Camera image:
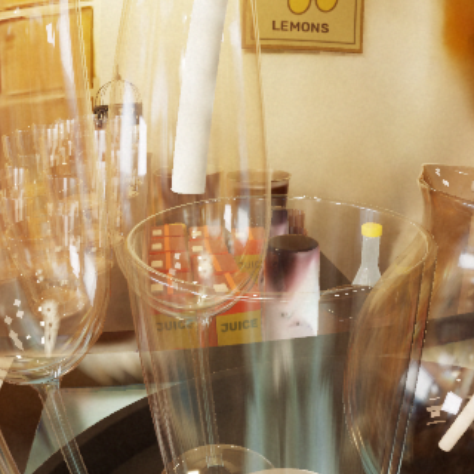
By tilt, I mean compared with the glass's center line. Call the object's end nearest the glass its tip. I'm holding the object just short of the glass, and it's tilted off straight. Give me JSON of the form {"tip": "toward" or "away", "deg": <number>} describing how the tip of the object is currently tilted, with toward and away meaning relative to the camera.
{"tip": "toward", "deg": 5}

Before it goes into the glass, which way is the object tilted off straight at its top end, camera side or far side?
Far side

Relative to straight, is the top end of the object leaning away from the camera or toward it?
It leans 5 degrees away from the camera.

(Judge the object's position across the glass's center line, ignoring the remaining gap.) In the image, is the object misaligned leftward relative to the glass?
Yes

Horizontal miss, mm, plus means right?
-20 mm

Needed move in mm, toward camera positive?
24 mm

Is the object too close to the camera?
No.

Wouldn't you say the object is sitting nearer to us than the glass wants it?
No

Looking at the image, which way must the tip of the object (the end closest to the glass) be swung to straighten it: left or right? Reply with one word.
right

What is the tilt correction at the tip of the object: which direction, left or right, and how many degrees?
Right, 7°
